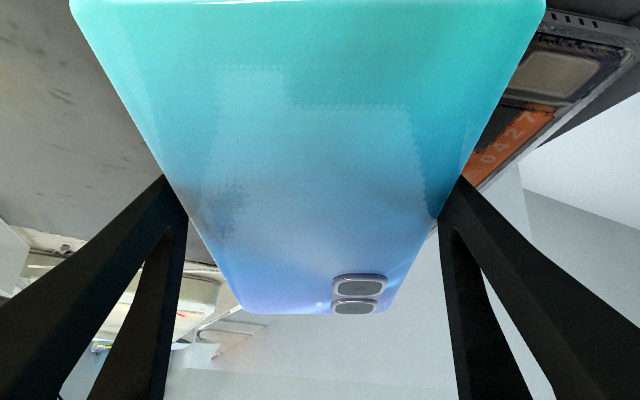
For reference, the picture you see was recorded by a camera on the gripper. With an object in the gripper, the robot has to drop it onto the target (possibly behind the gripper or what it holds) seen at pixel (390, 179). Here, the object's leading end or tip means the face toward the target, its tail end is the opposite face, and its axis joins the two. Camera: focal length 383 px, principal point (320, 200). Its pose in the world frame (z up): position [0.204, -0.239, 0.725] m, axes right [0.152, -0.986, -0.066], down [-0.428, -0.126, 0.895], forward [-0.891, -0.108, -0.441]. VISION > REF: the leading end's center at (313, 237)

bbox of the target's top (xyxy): [292, 77, 558, 232]
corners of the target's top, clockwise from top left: (322, 77), (558, 116), (426, 232), (292, 216)
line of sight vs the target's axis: 60°
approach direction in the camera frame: [0.07, -0.89, 0.44]
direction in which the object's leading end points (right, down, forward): [0.00, -0.85, 0.53]
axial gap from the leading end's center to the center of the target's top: 2.27 cm
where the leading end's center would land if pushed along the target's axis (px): (318, 175)
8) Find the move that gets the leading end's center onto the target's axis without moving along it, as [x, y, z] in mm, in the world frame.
[4.3, -24.6, 0.0]
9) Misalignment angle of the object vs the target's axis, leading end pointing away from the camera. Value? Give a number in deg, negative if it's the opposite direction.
6
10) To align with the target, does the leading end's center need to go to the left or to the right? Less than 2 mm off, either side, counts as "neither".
right
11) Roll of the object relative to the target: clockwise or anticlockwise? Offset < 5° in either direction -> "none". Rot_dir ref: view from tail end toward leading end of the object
anticlockwise
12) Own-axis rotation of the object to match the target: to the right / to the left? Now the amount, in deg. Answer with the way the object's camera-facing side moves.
right, 9°
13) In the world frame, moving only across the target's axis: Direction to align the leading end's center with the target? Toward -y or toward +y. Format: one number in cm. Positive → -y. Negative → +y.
2.46
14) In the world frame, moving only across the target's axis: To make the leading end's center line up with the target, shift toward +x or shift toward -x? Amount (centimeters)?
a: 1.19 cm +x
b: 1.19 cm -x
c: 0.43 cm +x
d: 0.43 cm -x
c
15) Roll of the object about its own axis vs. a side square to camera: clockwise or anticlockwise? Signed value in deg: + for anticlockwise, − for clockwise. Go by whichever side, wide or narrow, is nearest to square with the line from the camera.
1
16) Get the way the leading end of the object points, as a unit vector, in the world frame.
[-0.11, 0.05, -0.99]
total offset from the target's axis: 2.50 cm
